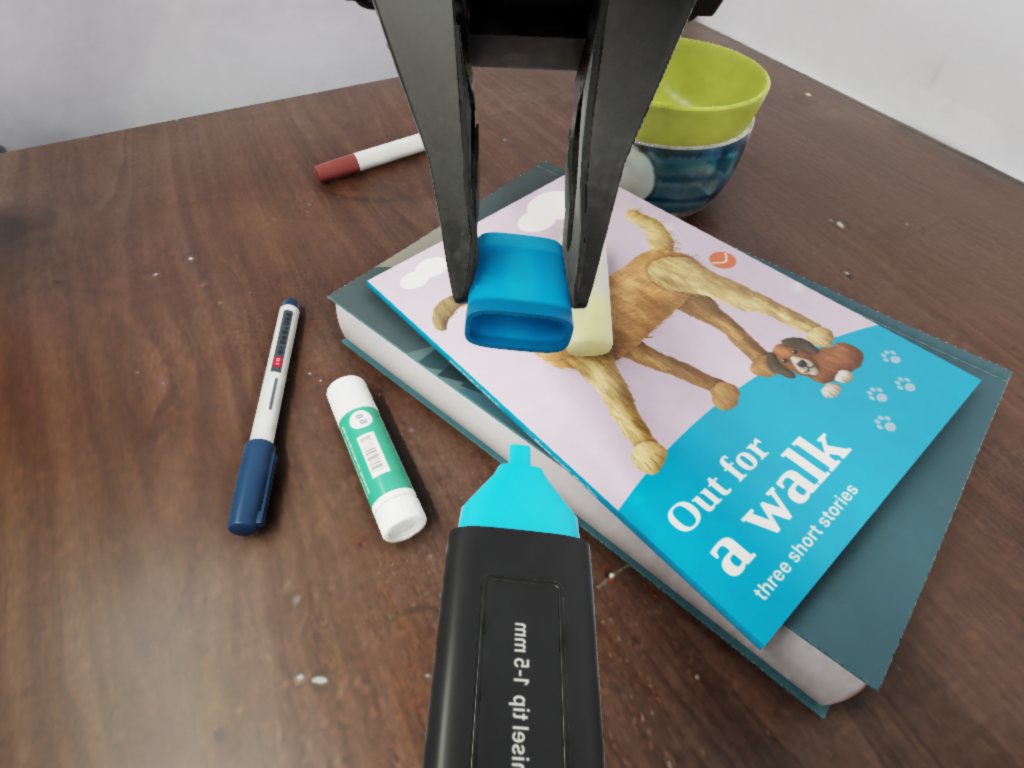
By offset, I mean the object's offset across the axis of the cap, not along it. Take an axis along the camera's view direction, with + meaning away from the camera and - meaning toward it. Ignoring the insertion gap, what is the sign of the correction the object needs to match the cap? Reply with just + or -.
-
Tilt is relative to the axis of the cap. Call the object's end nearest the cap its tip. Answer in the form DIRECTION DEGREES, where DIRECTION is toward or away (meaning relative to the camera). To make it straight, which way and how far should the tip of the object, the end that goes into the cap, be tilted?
toward 6.7
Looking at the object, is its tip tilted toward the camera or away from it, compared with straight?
away
